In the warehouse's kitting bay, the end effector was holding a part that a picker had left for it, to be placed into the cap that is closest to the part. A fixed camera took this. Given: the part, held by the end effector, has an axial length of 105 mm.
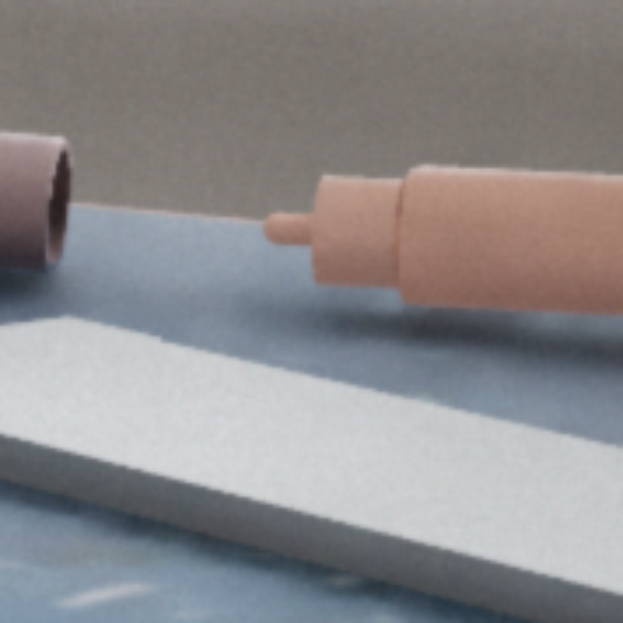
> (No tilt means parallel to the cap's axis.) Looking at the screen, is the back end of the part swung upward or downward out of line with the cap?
upward
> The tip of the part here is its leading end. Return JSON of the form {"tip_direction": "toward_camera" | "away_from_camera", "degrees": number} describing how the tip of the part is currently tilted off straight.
{"tip_direction": "away_from_camera", "degrees": 4}
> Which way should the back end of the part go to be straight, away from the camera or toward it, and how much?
Away from the camera, 4 degrees.
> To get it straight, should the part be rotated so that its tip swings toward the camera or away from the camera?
Toward the camera
